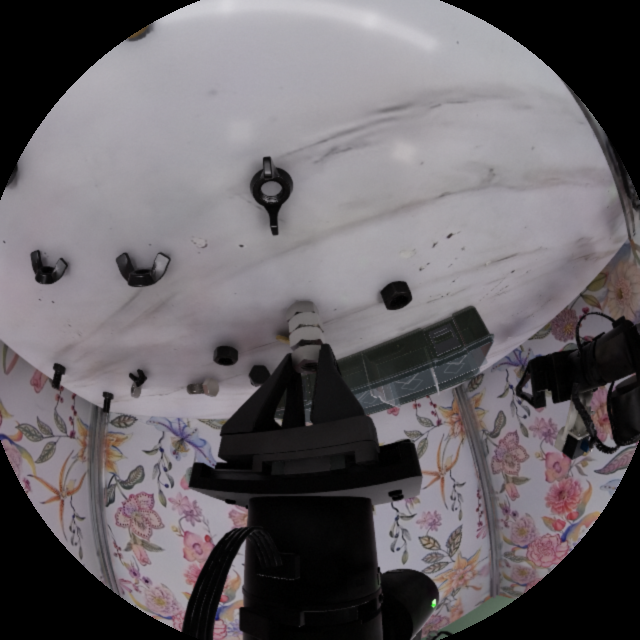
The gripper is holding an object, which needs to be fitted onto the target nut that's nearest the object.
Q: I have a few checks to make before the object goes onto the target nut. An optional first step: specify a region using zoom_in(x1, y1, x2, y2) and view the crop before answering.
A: zoom_in(260, 300, 360, 400)
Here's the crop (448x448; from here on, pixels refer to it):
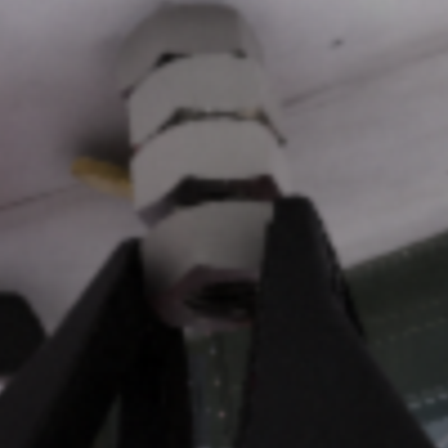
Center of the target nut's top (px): (218, 217)
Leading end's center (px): (220, 234)
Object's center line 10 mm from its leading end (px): (228, 291)
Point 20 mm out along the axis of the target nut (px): (235, 331)
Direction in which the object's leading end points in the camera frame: [-0.14, -0.82, 0.56]
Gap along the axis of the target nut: 4.5 mm
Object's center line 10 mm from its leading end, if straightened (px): (228, 291)
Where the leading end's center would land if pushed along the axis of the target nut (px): (216, 209)
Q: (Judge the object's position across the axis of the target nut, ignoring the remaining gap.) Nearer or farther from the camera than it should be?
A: nearer
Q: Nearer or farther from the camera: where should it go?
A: farther
